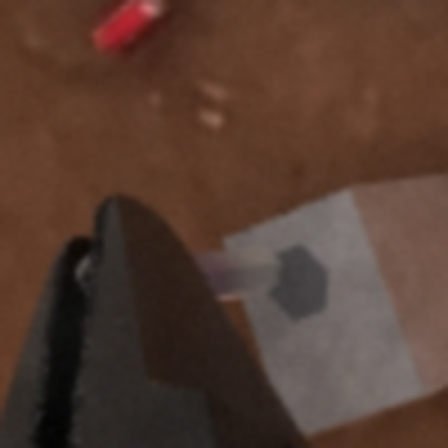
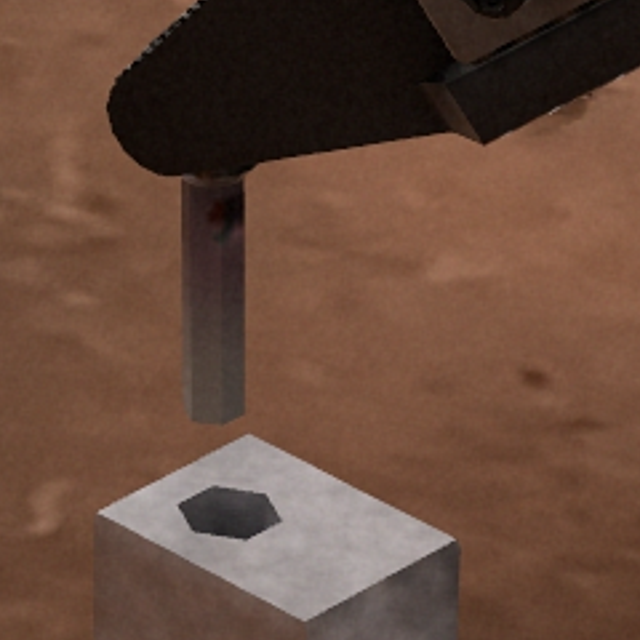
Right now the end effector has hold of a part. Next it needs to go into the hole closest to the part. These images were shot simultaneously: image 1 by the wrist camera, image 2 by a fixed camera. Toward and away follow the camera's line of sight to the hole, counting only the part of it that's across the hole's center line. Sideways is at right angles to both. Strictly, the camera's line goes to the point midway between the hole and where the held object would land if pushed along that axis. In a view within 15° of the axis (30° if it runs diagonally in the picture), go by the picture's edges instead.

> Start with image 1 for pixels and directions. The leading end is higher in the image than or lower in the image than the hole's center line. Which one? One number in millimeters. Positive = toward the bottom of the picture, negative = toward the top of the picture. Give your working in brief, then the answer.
Leading end at (261, 270), hole at (298, 282)
Gap along the axis ≈ 7.6 mm
Pushed straight in, it lands at (293, 262)
Its miss has a component of 20.5 px toward the top of the picture
Scale that way ≈ 10.15 px/mm
Offset = 20.5 / 10.15 = 2.0 mm
Final answer: -2.0
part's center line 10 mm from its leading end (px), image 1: (213, 276)
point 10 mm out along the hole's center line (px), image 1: (255, 294)
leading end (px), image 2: (213, 410)
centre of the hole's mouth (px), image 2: (229, 512)
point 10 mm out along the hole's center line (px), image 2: (231, 393)
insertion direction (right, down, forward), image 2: [-0.03, 0.88, 0.47]
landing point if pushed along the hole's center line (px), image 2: (212, 501)

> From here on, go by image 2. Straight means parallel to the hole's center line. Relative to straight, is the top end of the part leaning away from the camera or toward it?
It leans 2 degrees away from the camera.

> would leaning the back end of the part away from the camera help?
no
